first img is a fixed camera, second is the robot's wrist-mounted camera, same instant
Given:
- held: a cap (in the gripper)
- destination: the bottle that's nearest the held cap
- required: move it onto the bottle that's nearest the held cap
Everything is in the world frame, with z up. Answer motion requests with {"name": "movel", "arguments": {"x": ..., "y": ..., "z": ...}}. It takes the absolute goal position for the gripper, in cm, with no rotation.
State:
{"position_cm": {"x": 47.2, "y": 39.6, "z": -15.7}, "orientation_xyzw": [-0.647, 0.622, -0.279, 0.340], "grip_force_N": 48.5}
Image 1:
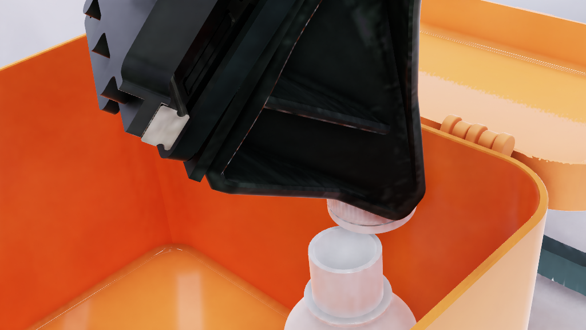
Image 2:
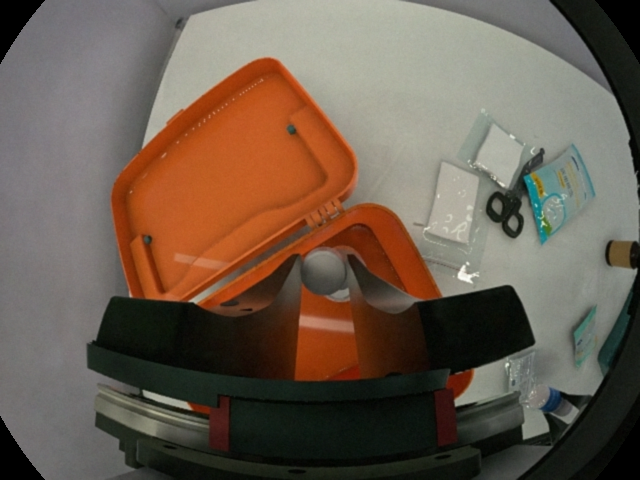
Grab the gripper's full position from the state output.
{"x": 47.2, "y": 39.6, "z": -15.7}

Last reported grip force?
48.5 N

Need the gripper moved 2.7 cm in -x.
{"name": "movel", "arguments": {"x": 44.5, "y": 39.6, "z": -15.7}}
